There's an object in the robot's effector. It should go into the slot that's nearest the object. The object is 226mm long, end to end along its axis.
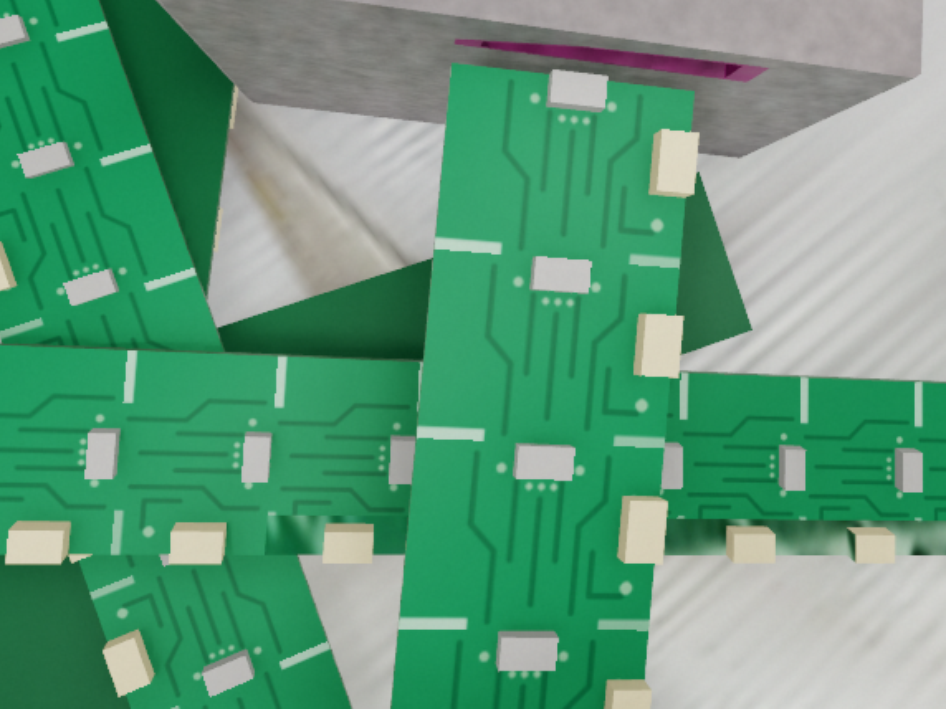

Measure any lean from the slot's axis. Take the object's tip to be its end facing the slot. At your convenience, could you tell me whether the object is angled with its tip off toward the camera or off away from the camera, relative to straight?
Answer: Toward
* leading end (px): [576, 75]
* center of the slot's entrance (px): [611, 56]
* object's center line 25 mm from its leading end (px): [559, 277]
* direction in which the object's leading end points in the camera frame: [0.09, -1.00, 0.03]
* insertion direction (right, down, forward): [0.08, -0.99, 0.10]
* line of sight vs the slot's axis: 70°
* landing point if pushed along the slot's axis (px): [578, 53]
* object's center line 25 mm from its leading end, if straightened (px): [561, 277]
